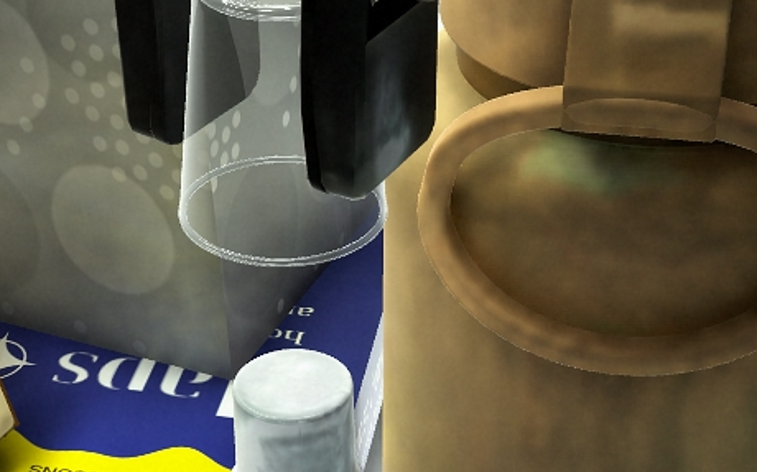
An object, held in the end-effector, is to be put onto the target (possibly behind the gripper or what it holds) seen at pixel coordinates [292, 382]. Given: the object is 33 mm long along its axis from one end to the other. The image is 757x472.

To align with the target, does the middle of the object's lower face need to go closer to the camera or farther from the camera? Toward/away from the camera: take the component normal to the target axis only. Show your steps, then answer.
Bottom at (282, 211), target at (292, 382)
Gap along the axis ≈ 30.4 mm
Pushed straight on, it lands at (290, 393)
Its miss has a component of 10.3 px closer to the camera
Scale that way ≈ 4.25 px/mm
Offset = 10.3 / 4.25 = 2.4 mm
Answer: farther
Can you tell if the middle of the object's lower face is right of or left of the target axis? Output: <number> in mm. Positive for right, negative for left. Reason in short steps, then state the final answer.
Bottom at (282, 211), target at (292, 382)
Gap along the axis ≈ 30.4 mm
Pushed straight on, it lands at (290, 393)
Its miss has a component of 2.9 px left
Scale that way ≈ 6.97 px/mm
Offset = 2.9 / 6.97 = 0.4 mm
Answer: -0.4
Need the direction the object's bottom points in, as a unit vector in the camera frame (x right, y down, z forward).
[0.02, 0.82, 0.57]
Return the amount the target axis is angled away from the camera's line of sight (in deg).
53 deg
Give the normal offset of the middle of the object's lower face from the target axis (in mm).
2.5 mm
